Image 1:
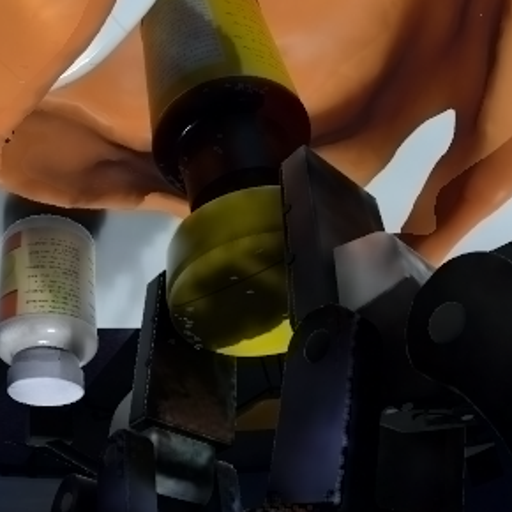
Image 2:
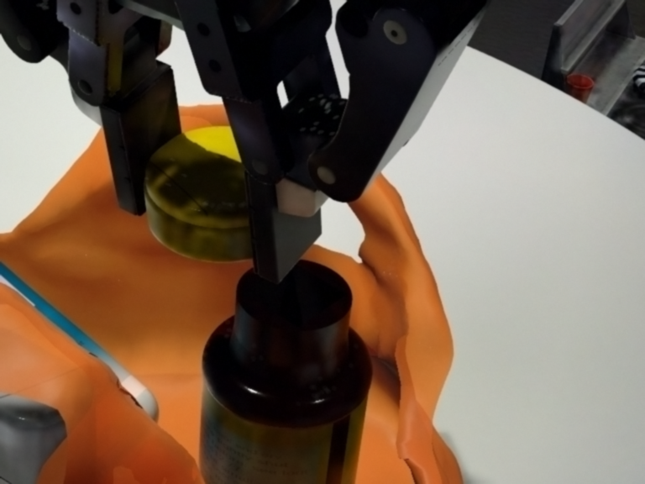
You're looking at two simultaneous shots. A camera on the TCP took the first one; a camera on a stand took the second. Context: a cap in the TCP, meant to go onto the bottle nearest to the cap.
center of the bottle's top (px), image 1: (248,208)
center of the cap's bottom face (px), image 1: (260,252)
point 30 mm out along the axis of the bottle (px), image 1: (271,300)
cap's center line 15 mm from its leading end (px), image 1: (271,312)
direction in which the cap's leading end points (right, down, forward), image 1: [-0.10, -0.75, 0.65]
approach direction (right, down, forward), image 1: [-0.16, -0.78, 0.61]
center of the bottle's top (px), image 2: (294,293)
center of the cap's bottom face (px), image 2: (223,213)
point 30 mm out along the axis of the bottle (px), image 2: (303,205)
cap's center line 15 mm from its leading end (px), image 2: (223,167)
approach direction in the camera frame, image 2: [-0.09, 0.81, 0.58]
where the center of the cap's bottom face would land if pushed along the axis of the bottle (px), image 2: (218,302)
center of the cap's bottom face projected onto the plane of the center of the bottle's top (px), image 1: (235,154)
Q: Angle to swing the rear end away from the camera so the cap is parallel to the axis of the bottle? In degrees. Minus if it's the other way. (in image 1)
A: 3.3
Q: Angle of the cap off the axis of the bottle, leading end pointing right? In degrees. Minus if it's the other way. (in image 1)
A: 2.5
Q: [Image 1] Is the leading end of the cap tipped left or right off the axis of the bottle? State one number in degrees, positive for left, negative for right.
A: -2.5
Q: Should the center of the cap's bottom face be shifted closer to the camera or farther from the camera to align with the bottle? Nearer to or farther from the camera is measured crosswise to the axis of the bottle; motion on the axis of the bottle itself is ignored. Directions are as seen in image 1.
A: farther
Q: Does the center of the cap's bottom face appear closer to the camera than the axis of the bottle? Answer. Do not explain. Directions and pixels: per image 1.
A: yes
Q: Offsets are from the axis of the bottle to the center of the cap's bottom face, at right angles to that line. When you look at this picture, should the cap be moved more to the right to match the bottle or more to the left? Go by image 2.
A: right
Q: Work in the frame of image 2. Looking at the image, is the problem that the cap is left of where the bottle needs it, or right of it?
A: It's left of it.
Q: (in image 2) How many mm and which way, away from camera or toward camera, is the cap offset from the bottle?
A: 6.7 mm toward the camera.
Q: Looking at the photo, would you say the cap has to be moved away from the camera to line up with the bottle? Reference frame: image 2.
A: Yes
